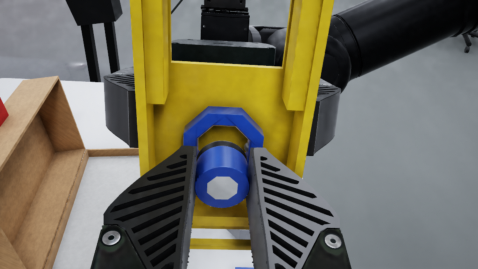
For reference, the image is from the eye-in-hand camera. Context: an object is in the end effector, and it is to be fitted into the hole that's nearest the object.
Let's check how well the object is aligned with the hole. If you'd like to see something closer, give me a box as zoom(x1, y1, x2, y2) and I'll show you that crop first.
zoom(180, 100, 280, 200)
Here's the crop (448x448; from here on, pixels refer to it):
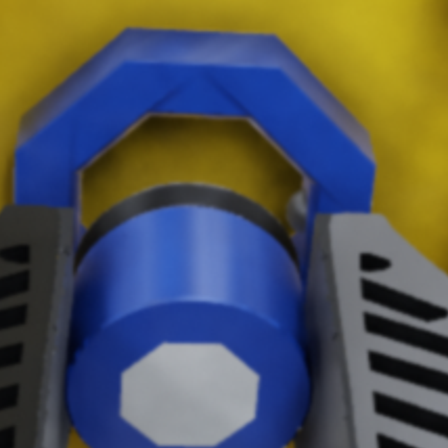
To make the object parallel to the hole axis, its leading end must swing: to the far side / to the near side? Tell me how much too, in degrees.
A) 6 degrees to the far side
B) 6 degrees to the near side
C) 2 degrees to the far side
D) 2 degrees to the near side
A
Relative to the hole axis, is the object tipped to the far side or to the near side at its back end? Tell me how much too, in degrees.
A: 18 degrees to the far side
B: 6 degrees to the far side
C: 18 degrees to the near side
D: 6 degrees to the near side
B
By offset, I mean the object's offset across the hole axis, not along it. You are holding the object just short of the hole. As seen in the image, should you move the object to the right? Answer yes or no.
Yes
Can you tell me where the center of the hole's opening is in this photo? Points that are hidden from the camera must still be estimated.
[191, 224]
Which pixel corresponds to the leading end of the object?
[185, 262]
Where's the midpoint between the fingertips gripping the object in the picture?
[188, 324]
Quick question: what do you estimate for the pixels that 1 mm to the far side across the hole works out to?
8.5
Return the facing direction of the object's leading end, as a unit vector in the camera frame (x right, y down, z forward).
[-0.05, -0.55, 0.83]
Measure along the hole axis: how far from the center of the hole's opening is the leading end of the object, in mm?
6.8 mm
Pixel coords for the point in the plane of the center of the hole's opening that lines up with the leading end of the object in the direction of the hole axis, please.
[185, 227]
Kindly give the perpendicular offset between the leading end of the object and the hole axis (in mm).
0.7
